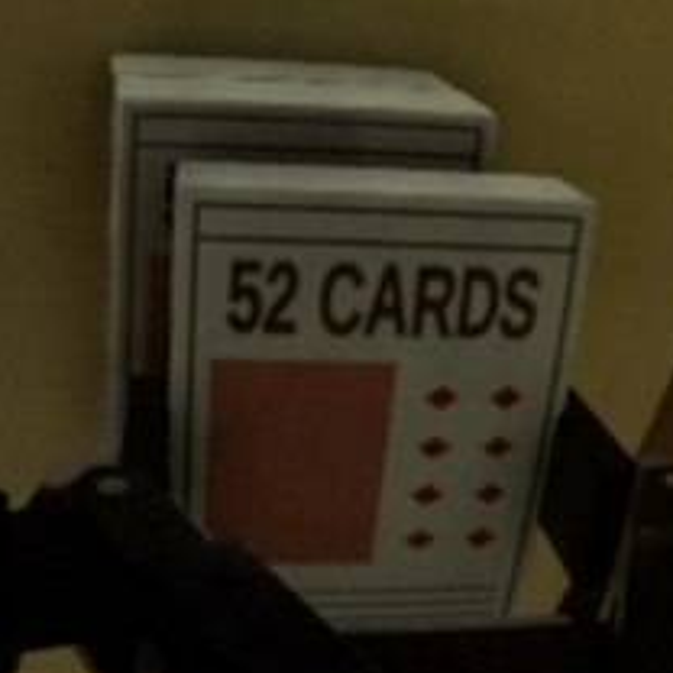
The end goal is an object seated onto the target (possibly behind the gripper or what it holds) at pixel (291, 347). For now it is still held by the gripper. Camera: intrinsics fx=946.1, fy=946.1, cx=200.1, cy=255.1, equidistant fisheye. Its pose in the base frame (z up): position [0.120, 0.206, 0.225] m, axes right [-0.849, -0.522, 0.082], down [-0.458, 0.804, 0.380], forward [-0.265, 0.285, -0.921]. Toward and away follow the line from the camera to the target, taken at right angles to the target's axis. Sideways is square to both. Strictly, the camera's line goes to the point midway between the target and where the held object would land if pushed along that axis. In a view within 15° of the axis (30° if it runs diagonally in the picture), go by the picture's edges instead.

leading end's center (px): [352, 415]
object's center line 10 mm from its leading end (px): [361, 440]
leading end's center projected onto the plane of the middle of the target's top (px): [342, 390]

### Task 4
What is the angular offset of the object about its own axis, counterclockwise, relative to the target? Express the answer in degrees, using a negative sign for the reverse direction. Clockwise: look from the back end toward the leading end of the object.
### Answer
1

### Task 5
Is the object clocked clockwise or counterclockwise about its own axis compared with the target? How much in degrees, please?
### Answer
1 degree counterclockwise

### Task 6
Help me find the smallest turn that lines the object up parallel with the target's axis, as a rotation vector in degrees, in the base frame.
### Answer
[-3, -7, 0]

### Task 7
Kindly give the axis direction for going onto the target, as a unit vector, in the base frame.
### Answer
[0.00, 0.00, -1.00]

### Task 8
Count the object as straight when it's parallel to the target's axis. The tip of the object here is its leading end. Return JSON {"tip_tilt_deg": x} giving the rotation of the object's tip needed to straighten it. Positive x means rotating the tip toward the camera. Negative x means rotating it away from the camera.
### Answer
{"tip_tilt_deg": 7}

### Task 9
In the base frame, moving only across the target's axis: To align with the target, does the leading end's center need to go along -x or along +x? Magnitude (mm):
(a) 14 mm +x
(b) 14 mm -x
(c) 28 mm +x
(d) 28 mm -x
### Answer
a

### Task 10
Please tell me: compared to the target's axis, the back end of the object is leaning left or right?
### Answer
left

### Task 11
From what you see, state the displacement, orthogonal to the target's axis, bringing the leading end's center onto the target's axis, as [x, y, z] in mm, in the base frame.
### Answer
[13.7, -2.9, 0.0]

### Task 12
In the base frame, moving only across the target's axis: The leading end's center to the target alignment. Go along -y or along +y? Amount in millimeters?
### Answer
3 mm -y

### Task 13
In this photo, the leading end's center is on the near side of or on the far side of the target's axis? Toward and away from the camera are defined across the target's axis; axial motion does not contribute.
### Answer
far side

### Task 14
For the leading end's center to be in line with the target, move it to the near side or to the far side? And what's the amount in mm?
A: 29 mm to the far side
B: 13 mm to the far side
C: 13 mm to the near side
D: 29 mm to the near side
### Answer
C

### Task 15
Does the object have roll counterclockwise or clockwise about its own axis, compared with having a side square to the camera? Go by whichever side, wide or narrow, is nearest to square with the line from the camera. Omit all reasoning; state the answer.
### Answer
clockwise
